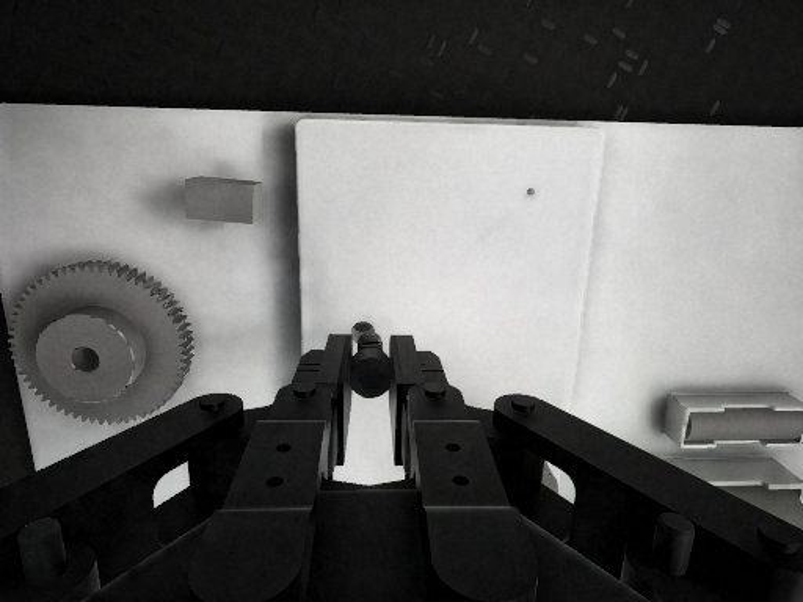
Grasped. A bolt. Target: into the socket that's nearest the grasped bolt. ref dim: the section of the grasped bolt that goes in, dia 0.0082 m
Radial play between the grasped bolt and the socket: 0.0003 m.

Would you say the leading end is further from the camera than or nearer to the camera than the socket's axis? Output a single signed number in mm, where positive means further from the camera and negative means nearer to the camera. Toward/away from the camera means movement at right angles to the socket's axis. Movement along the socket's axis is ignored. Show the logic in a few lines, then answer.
Leading end at [370, 343], socket at [362, 333]
Gap along the axis ≈ 18.5 mm
Pushed straight in, it lands at [369, 325]
Its miss has a component of 8.3 px nearer to the camera
Scale that way ≈ 2.54 px/mm
Offset = 8.3 / 2.54 = 3.3 mm
Final answer: -3.3

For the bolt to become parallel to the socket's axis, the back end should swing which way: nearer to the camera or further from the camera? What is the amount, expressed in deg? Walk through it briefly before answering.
If it were straight, the bolt would be seen about 21° from end-on
It's seen about 21° from end-on
Its back end leans 21 - 21 = 0°
Final answer: 0 degrees

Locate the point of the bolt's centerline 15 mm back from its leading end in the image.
[370, 360]

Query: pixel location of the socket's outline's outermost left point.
[350, 333]

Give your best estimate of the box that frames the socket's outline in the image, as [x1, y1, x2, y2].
[350, 322, 374, 344]

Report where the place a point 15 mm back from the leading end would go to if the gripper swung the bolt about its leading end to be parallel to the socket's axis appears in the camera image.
[370, 360]

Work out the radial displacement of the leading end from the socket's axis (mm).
4.2
